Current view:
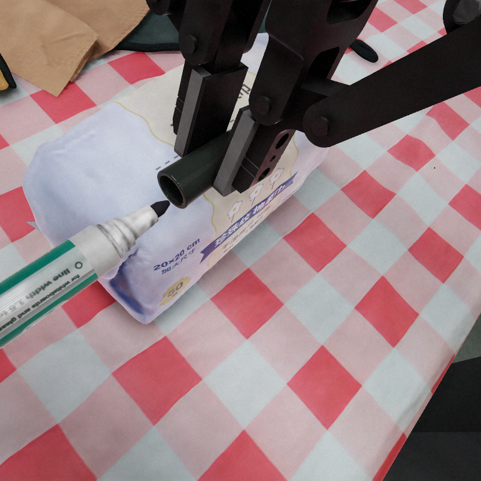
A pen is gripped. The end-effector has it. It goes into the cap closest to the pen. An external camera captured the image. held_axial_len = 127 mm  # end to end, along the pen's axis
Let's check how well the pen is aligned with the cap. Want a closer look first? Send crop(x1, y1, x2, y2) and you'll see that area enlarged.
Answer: crop(90, 170, 210, 290)
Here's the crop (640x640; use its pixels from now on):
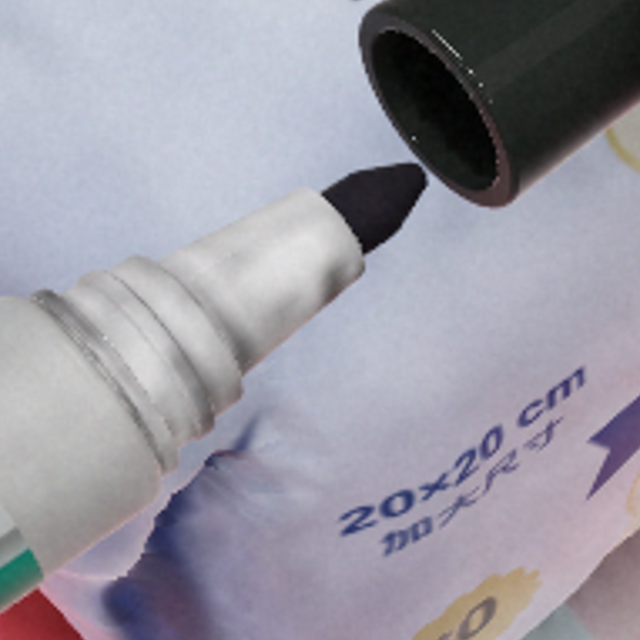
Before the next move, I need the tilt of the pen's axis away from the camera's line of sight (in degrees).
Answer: 69°
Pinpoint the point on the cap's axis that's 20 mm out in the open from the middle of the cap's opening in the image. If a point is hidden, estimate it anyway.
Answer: [199, 273]
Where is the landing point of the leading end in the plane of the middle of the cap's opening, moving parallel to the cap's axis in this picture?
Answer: [464, 141]
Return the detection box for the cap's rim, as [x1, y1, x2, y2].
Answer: [373, 31, 496, 188]
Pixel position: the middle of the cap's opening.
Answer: [434, 112]
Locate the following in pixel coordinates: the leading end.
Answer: [420, 172]
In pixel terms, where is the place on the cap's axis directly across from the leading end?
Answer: [390, 142]
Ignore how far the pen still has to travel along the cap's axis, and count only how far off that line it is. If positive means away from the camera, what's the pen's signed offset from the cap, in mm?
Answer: -1 mm
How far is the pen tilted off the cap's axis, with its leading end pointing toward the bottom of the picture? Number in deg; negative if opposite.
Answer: 1
